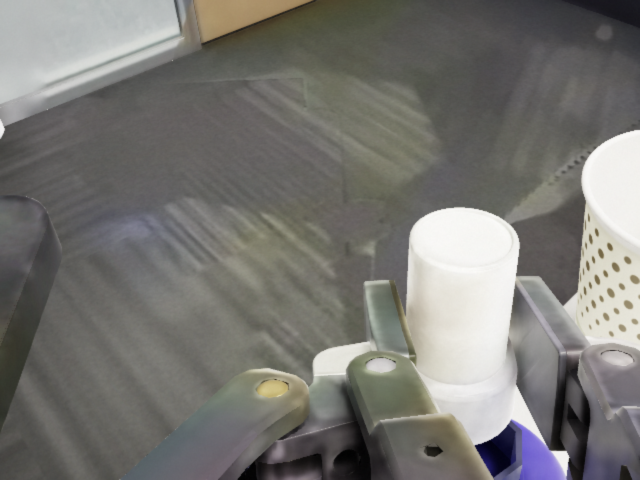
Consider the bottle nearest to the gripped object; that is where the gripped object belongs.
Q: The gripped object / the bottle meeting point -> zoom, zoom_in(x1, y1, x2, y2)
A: zoom_in(280, 120, 640, 480)
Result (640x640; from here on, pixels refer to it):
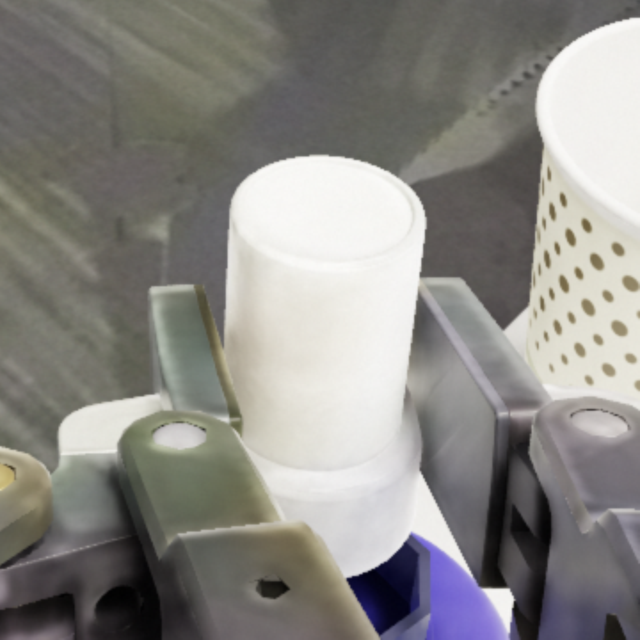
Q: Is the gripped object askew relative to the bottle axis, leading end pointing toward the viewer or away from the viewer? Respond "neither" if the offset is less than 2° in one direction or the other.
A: toward
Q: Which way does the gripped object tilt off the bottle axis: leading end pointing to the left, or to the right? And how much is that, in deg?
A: 0°
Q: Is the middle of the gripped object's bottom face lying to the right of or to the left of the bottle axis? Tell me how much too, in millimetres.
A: left, 6.1 mm
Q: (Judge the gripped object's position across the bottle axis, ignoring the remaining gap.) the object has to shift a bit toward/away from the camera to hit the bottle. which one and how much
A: toward, 7.9 mm
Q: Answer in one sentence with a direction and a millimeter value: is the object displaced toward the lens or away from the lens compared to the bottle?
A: It is displaced 7.9 mm away from the lens.
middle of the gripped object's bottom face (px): (302, 494)
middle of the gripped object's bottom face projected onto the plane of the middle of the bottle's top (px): (301, 514)
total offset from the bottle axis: 10.0 mm
